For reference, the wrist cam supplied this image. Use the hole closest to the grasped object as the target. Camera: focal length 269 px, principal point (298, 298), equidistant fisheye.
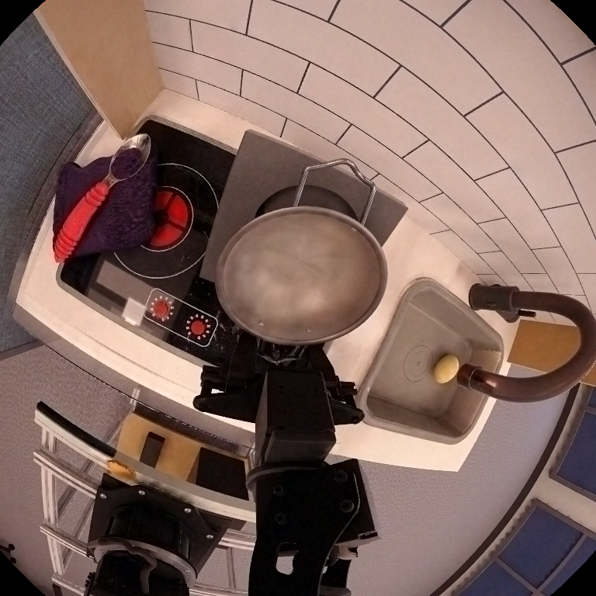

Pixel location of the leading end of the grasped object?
(299, 260)

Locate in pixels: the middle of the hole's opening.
(305, 237)

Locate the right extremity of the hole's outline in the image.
(359, 241)

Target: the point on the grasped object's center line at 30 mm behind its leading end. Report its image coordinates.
(302, 289)

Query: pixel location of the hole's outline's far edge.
(302, 281)

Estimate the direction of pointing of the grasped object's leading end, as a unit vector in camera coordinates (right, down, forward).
[-0.04, -0.65, 0.76]

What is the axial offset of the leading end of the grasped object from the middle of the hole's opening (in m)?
0.020 m

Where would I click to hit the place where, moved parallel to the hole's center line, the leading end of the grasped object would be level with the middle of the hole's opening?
(301, 245)

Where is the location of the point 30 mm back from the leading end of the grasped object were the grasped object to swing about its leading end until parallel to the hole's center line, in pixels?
(297, 288)

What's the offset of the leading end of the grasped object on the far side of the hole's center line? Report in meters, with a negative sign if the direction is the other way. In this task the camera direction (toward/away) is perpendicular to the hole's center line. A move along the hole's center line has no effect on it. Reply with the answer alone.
0.007

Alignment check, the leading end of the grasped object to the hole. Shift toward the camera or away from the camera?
toward

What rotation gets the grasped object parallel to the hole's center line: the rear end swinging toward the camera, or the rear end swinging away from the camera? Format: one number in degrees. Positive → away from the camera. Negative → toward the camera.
-1

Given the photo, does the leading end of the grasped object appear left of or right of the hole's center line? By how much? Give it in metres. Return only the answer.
left, 0.003 m

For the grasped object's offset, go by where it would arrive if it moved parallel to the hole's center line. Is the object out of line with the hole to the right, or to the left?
left

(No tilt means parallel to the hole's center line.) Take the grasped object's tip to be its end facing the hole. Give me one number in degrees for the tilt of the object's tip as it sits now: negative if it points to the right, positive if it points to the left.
+5°

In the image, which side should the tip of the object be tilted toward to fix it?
Right
